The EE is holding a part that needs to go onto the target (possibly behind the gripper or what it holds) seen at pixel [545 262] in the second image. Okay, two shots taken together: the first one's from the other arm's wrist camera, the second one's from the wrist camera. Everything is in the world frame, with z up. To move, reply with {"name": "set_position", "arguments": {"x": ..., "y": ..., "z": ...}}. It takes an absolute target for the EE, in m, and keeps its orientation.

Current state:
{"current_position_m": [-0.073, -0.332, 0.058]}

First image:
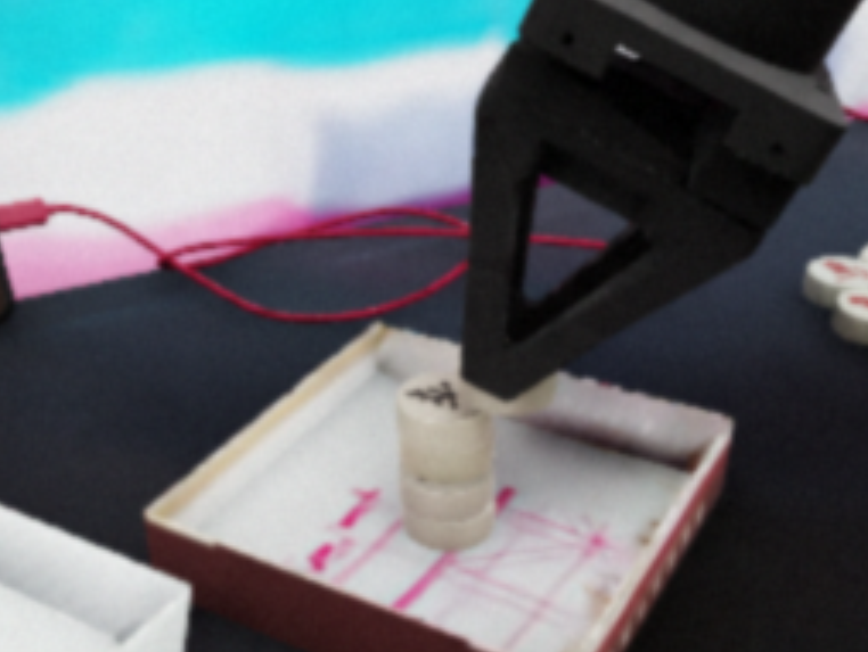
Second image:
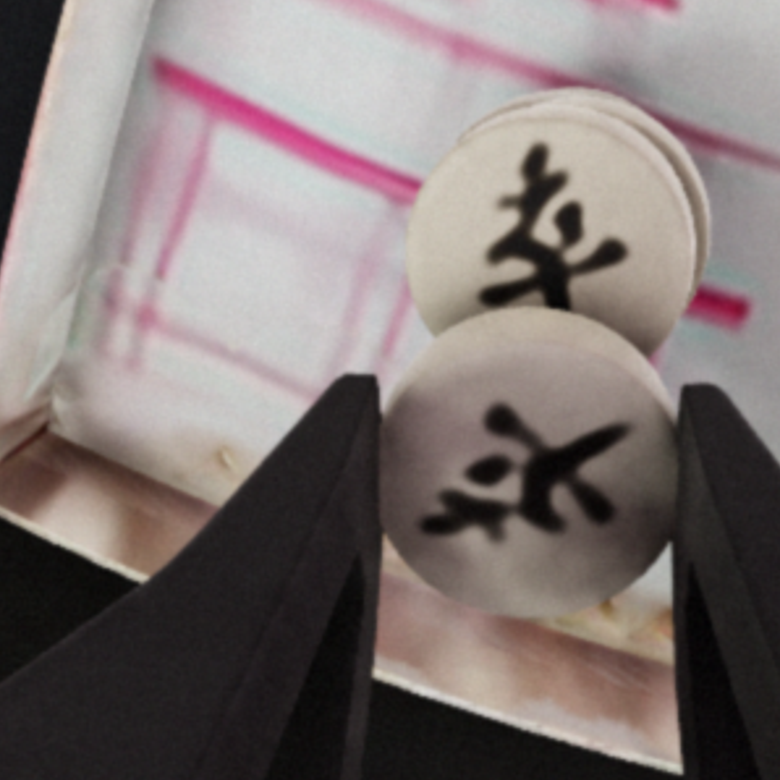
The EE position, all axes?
[-0.073, -0.332, 0.058]
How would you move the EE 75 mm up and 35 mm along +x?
{"name": "set_position", "arguments": {"x": -0.038, "y": -0.332, "z": 0.133}}
